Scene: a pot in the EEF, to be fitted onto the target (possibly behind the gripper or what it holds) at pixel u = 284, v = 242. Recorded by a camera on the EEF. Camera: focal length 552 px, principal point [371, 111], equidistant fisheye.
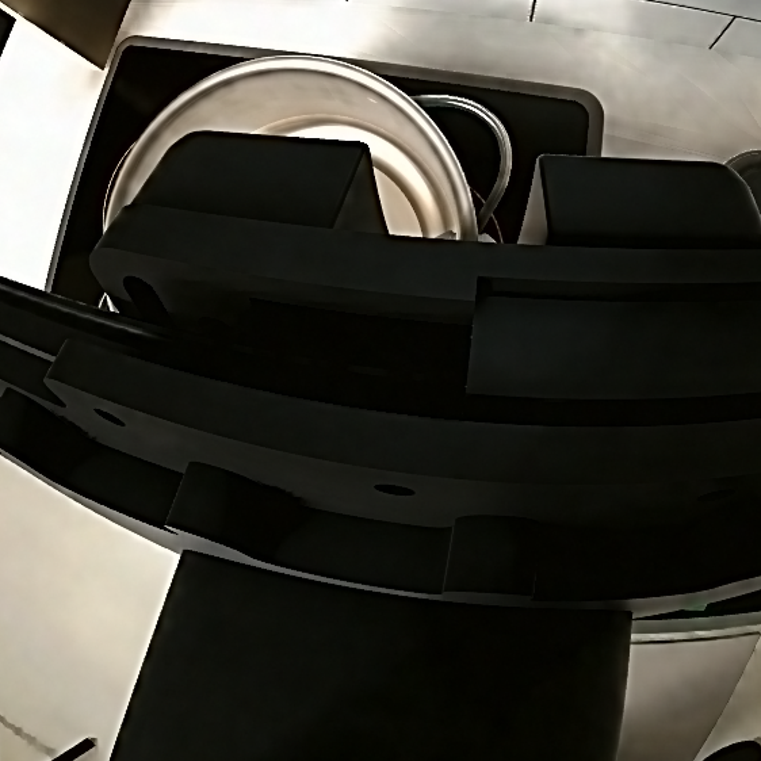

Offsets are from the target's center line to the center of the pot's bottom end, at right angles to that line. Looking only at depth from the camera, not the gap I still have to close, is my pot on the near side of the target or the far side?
It's on the near side.
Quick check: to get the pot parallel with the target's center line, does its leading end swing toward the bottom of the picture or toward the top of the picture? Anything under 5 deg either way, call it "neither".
neither
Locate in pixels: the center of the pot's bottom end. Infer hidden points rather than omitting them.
[315, 257]
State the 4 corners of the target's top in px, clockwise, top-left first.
[124, 44], [590, 102], [527, 489], [40, 338]
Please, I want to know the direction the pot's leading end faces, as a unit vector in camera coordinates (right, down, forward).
[0.17, 0.33, 0.93]
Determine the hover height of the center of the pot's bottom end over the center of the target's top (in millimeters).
42.2
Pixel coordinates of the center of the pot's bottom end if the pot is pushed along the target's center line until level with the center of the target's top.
[339, 266]
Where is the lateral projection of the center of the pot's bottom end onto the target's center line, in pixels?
[251, 229]
